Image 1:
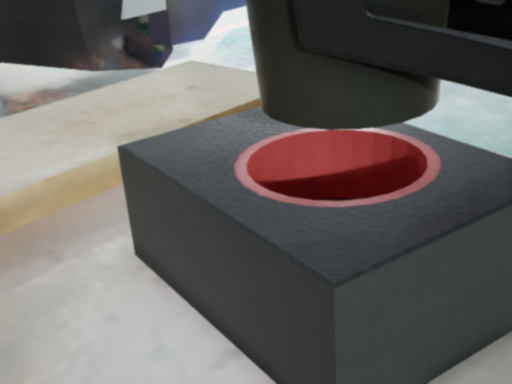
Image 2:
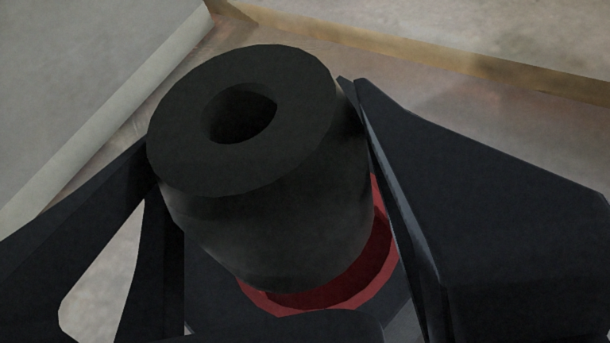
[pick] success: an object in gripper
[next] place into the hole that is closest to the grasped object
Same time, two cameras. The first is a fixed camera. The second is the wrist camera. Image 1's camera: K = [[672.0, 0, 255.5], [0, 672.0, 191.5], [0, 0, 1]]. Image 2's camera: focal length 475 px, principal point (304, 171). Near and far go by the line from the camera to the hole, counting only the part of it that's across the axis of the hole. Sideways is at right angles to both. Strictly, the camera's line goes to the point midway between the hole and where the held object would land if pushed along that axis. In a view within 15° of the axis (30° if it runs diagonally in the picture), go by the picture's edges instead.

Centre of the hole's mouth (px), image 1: (335, 161)
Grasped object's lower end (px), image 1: (348, 99)
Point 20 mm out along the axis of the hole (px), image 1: (334, 94)
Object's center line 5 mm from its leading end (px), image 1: (347, 81)
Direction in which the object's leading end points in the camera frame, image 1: [0.08, 0.90, 0.42]
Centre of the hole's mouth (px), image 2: (313, 232)
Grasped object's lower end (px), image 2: (293, 215)
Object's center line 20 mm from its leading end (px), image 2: (273, 178)
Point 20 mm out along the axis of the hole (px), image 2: (297, 202)
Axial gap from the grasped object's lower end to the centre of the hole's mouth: 19 mm
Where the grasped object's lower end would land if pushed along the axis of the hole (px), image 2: (308, 243)
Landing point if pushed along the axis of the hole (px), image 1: (348, 163)
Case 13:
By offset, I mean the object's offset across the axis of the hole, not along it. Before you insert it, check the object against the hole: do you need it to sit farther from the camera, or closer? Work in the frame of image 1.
Farther
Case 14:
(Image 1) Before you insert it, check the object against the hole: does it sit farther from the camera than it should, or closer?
Closer
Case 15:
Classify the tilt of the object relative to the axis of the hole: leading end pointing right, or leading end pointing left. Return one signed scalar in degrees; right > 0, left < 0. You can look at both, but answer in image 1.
+1
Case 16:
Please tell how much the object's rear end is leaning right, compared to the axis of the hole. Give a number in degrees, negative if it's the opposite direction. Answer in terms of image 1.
-1
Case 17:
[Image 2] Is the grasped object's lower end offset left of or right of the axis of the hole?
Left
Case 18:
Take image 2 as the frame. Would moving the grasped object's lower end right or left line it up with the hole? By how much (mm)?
3 mm right
